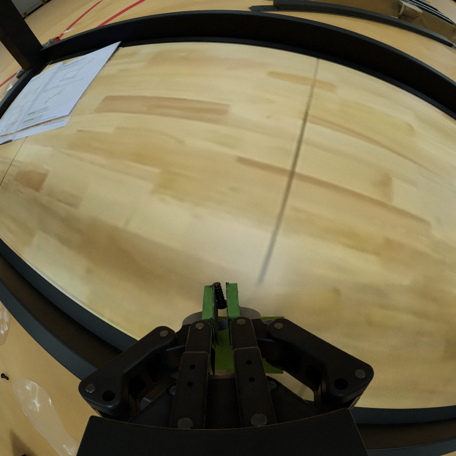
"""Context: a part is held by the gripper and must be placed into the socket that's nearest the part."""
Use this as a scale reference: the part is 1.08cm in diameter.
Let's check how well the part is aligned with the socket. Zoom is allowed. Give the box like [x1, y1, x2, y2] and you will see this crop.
[170, 240, 270, 340]
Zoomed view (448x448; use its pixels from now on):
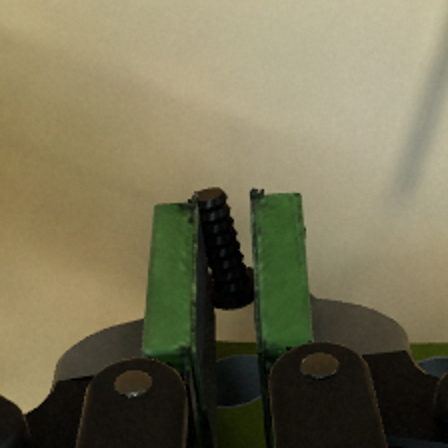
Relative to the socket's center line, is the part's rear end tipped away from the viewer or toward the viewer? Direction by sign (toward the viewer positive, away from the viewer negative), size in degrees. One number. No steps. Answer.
-6
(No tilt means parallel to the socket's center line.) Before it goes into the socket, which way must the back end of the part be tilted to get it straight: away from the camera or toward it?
The back end must be tilted 6° toward the camera.
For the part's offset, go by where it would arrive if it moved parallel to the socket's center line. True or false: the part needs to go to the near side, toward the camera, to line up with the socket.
True
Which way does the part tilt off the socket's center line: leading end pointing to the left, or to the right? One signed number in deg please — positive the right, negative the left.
+1
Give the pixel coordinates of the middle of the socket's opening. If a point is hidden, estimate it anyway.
(234, 380)
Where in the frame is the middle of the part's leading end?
(237, 301)
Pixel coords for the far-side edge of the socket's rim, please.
(228, 357)
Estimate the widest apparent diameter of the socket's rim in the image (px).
79 px
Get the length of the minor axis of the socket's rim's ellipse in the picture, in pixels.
47 px
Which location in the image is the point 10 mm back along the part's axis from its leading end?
(222, 247)
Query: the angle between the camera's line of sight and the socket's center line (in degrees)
52 degrees
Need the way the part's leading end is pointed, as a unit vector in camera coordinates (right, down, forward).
[0.23, 0.96, 0.15]
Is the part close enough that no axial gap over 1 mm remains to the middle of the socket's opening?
No
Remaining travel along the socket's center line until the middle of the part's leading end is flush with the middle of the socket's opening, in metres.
0.0114 m
